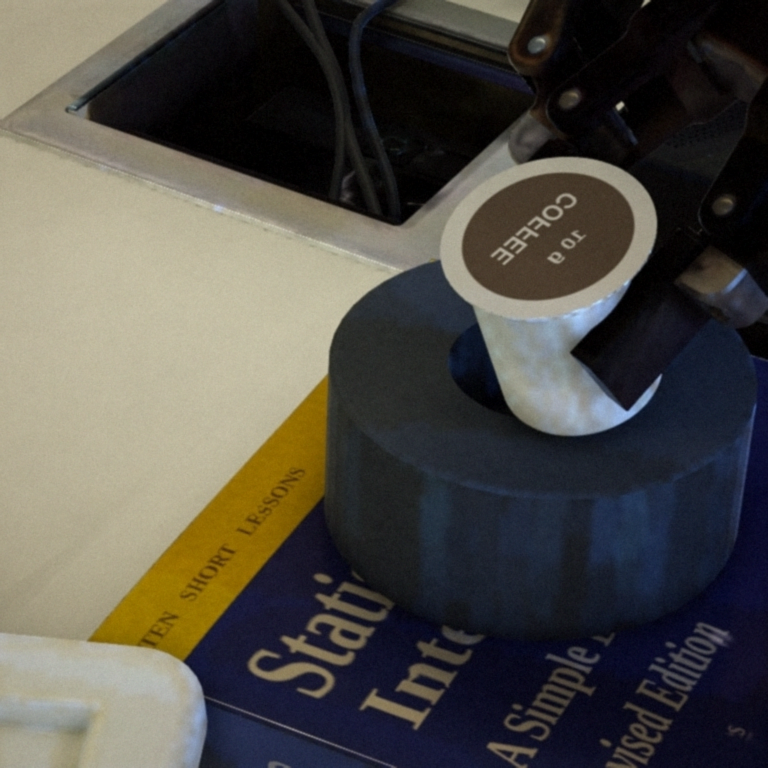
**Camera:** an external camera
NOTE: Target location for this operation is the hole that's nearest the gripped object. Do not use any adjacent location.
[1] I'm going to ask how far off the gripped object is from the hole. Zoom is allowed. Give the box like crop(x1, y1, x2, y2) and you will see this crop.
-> crop(338, 130, 768, 560)
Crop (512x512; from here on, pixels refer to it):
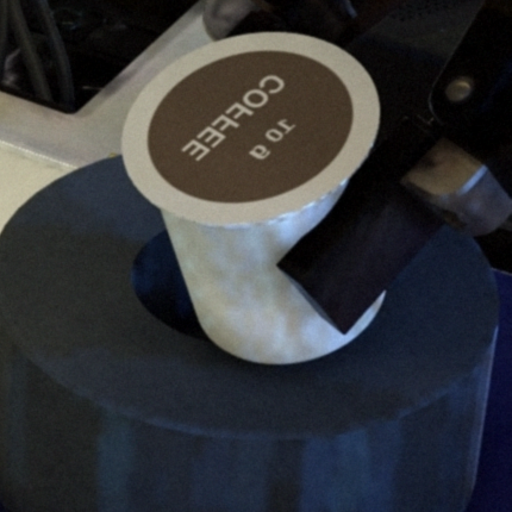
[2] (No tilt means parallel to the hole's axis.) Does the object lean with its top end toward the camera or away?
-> toward
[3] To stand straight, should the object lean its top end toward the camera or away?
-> away
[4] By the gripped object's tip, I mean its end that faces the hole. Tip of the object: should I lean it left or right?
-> Left.
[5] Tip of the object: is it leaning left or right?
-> Right.
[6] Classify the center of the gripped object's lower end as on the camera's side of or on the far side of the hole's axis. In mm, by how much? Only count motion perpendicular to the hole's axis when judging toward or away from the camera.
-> Camera's side, 12.4 mm
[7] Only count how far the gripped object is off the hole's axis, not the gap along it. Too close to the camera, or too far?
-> Too close.
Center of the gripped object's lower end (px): [291, 292]
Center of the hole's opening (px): [244, 279]
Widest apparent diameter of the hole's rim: 226 px
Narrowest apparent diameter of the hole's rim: 131 px
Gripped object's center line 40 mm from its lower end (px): [256, 150]
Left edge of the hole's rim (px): [130, 268]
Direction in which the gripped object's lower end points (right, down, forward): [0.21, 0.65, 0.73]
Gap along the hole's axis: 6.7 mm
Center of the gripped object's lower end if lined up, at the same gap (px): [246, 251]
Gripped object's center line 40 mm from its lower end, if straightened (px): [308, 117]
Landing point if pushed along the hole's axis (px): [288, 320]
